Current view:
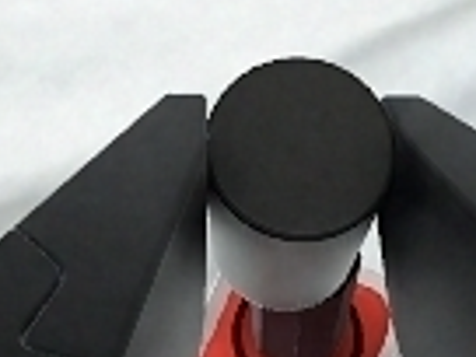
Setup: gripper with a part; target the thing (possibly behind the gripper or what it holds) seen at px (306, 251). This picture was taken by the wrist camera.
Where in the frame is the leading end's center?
[283, 236]

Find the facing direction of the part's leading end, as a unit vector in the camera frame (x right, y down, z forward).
[0.03, 0.43, 0.90]

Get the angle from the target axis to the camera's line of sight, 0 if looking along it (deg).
21

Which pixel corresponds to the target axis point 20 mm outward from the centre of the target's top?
[314, 178]

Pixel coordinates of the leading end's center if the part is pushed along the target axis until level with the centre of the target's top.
[282, 240]

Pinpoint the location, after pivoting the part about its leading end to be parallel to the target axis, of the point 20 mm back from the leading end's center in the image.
[287, 161]

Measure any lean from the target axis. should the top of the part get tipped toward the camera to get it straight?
no

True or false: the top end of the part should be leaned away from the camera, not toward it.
True

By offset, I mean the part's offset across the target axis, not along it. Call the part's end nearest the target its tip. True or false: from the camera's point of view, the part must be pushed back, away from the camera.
False

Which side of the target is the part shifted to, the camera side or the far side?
The far side, 0.9 mm.
